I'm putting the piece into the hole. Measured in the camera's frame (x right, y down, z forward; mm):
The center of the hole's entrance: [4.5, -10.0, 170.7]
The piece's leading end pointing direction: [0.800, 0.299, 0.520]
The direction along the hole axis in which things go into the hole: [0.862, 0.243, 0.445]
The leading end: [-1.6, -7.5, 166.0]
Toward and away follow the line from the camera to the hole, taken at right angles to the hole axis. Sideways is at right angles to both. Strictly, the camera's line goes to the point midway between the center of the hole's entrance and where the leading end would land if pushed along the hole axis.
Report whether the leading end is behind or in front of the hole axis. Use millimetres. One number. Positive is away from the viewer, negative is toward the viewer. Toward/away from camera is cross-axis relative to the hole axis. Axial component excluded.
-2.1
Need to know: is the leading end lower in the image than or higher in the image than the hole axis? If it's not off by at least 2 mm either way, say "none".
lower
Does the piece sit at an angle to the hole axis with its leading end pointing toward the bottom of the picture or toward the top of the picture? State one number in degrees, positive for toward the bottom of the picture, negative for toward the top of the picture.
4.3
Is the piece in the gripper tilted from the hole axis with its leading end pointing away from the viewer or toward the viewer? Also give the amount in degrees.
4.8° away
